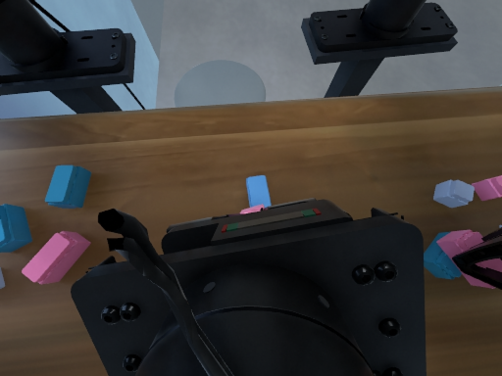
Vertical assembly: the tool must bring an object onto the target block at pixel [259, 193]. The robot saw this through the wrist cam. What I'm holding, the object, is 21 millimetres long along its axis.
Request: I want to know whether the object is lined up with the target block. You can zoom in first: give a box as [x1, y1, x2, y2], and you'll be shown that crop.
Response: [170, 150, 350, 330]
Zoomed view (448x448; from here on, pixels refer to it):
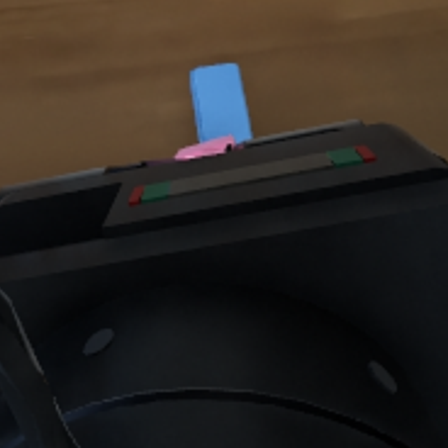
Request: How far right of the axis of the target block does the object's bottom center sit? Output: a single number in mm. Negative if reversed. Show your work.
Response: Bottom at (213, 169), target block at (223, 109)
Gap along the axis ≈ 9.5 mm
Pushed straight on, it lands at (212, 173)
Its miss has a component of 11.0 px left
Scale that way ≈ 2.67 px/mm
Offset = 11.0 / 2.67 = 4.1 mm
Answer: -4.1
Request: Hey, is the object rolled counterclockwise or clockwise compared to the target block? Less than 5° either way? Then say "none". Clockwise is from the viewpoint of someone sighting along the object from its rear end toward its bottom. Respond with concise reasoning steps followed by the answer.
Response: Across its bottom, its midline runs from (186, 177) to (241, 161)
Matched to the target block, that would run from (185, 173) to (242, 165)
So it's rolled about 8° counterclockwise
Answer: Counterclockwise
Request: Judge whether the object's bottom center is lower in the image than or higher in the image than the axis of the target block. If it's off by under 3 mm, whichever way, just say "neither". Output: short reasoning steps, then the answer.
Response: Bottom at (213, 169), target block at (223, 109)
Gap along the axis ≈ 9.5 mm
Pushed straight on, it lands at (212, 173)
Its miss has a component of 64.2 px down in the image
Scale that way ≈ 2.61 px/mm
Offset = 64.2 / 2.61 = 24.6 mm
Answer: Lower
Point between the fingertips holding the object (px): (214, 178)
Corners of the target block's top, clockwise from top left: (193, 67), (236, 61), (254, 154), (208, 161)
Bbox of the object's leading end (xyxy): [177, 133, 249, 204]
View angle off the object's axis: 12°
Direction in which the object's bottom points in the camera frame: [0.06, -0.05, 1.00]
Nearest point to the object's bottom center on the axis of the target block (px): (224, 102)
